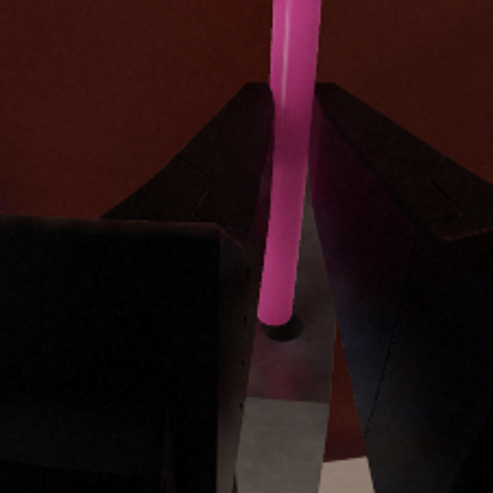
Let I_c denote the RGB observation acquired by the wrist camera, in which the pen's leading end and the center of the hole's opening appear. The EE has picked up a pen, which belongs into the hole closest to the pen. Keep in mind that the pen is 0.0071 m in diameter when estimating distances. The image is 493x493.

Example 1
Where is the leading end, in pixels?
[274, 312]
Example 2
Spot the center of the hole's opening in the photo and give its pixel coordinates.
[283, 326]
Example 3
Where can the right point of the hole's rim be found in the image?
[303, 326]
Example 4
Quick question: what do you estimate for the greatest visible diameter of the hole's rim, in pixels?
41 px
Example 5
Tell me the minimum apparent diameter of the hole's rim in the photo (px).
30 px
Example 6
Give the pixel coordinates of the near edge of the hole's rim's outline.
[282, 342]
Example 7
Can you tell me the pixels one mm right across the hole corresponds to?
4.9
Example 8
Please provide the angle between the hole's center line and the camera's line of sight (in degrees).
41.4°
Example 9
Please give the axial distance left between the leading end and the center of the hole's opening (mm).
2.1 mm
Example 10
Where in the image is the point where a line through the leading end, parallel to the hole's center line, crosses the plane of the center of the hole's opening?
[274, 319]
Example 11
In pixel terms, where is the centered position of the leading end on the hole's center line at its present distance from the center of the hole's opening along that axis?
[283, 319]
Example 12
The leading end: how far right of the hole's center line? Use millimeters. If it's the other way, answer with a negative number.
-1.9
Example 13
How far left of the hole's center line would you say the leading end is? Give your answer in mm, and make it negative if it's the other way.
+1.9
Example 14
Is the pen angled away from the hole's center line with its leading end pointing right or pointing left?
left
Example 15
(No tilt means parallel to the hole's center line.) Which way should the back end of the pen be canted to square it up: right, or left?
It should be canted left.
